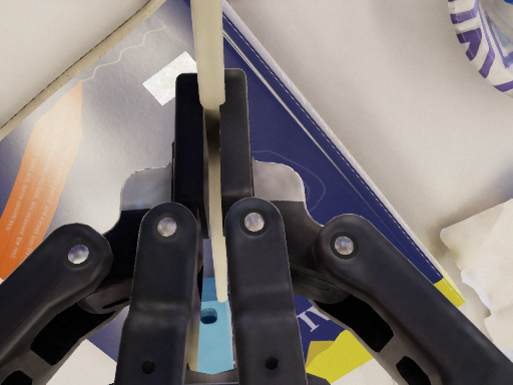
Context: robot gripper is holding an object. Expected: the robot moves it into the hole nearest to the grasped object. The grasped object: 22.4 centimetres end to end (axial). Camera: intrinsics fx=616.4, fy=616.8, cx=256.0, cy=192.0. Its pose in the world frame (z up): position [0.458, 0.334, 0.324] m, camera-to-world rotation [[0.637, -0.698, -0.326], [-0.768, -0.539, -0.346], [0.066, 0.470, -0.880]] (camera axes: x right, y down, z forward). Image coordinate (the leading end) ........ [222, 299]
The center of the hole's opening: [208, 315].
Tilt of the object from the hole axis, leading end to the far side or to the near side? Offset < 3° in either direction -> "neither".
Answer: neither

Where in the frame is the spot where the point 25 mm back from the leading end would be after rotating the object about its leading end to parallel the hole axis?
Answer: [222, 279]

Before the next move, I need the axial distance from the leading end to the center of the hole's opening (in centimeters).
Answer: 3.15 cm

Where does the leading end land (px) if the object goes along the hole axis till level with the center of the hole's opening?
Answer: [222, 319]

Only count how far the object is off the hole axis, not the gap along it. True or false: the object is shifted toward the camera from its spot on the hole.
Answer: True

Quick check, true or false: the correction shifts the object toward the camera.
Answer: False

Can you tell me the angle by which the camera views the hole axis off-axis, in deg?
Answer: 16°

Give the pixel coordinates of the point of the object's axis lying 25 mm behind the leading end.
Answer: [221, 278]

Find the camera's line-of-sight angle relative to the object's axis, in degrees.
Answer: 19°

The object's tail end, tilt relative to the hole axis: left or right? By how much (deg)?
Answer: Left, 1°

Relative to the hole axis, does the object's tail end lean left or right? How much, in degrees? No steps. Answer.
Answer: Left, 1°

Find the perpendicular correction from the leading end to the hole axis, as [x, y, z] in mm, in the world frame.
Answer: [-3.2, 5.7, -1.6]

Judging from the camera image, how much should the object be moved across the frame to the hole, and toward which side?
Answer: 6.5 mm toward the left

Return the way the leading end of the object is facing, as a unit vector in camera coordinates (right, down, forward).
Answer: [-0.03, 0.49, 0.87]

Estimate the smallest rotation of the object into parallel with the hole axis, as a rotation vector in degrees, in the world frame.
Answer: [1, -1, -1]
